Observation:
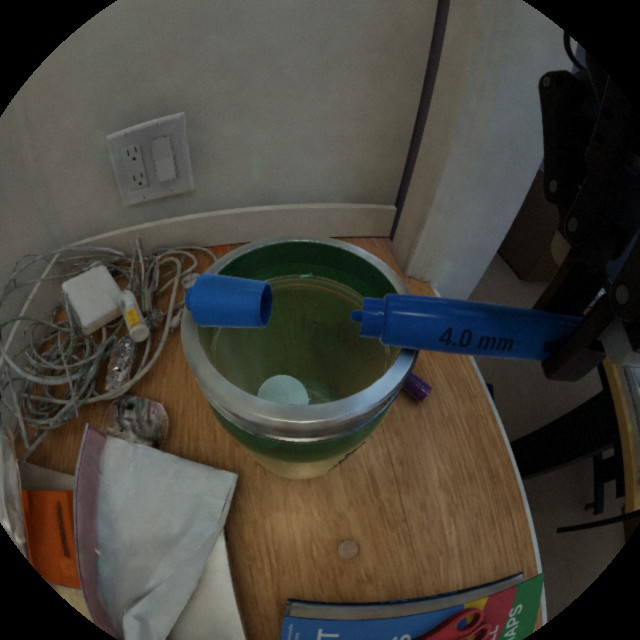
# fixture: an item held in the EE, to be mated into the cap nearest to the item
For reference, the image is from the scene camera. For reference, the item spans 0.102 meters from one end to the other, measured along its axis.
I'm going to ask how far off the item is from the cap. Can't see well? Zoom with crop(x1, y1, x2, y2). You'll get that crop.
crop(190, 170, 500, 480)
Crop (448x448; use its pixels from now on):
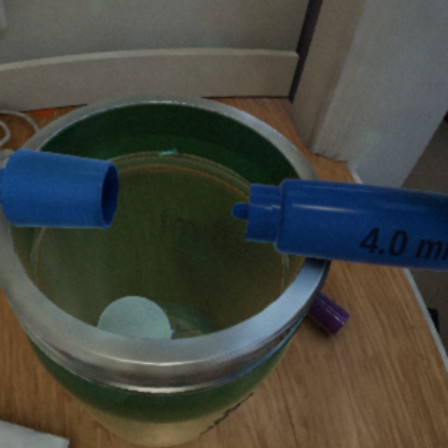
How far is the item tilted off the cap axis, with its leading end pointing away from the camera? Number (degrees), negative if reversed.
5.3
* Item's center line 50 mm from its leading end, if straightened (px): (431,230)
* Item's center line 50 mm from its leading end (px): (441,232)
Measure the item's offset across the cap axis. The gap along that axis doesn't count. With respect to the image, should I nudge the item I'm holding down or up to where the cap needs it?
up
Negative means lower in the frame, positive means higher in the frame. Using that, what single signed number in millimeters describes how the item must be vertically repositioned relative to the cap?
+1 mm
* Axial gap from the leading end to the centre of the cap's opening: 26 mm
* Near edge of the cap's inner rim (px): (101,194)
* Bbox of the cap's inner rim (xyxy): [101, 165, 118, 225]
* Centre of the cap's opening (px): (110,195)
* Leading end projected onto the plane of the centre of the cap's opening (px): (114,199)
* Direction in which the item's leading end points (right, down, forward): [-0.98, -0.10, 0.15]
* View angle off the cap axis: 74.5°
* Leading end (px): (231,210)
